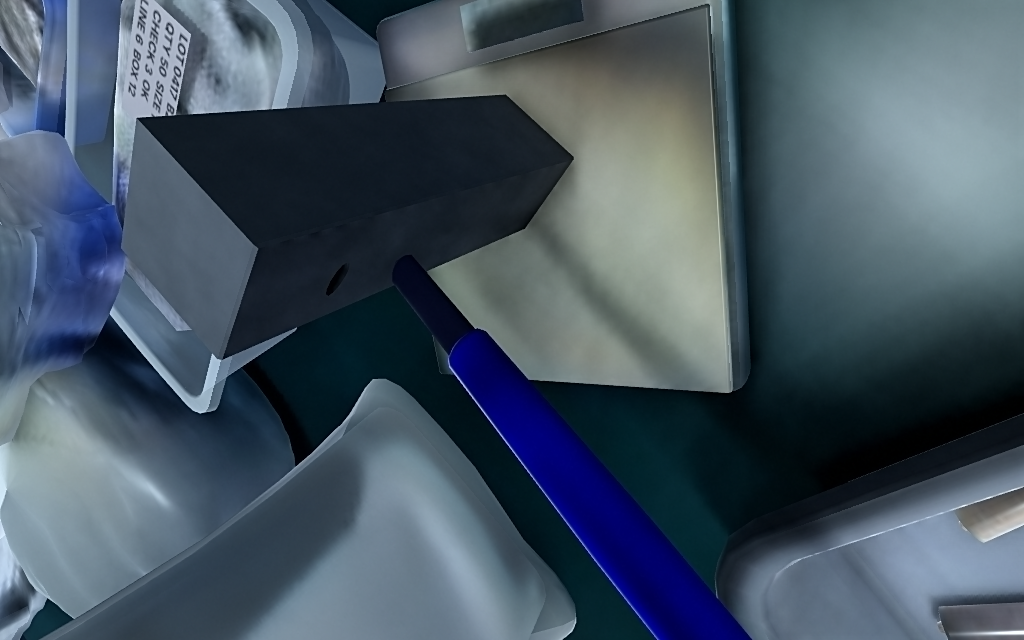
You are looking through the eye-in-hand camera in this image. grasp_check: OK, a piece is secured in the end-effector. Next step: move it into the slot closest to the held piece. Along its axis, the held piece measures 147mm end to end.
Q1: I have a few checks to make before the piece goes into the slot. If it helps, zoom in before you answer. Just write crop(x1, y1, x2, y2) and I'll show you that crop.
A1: crop(250, 130, 570, 450)
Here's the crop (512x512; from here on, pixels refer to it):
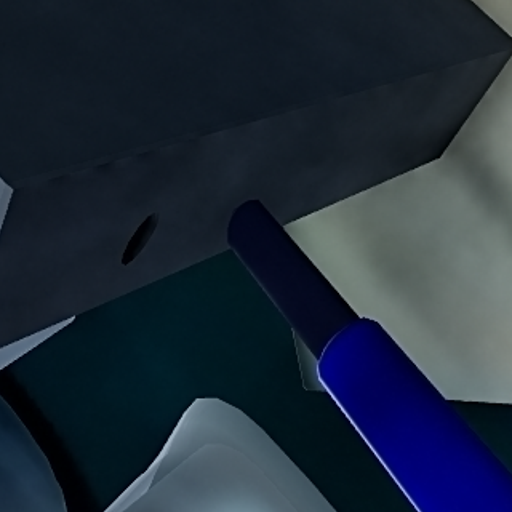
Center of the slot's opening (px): [140, 238]
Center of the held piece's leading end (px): [233, 210]
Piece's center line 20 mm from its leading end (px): [342, 343]
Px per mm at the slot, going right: 8.8
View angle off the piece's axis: 63°
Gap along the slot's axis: 6.8 mm
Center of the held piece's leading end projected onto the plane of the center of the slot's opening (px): [192, 168]
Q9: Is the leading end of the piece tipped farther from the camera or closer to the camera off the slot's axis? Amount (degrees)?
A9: 6° farther
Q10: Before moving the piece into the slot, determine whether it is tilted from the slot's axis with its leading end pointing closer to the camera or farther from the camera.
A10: Farther
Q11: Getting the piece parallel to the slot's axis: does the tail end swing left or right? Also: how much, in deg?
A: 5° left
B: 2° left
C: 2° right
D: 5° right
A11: D
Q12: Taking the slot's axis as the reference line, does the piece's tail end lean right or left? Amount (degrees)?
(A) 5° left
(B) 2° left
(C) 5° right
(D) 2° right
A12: A
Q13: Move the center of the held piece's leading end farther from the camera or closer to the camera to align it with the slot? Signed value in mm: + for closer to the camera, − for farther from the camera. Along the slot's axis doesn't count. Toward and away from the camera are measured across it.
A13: -4.6
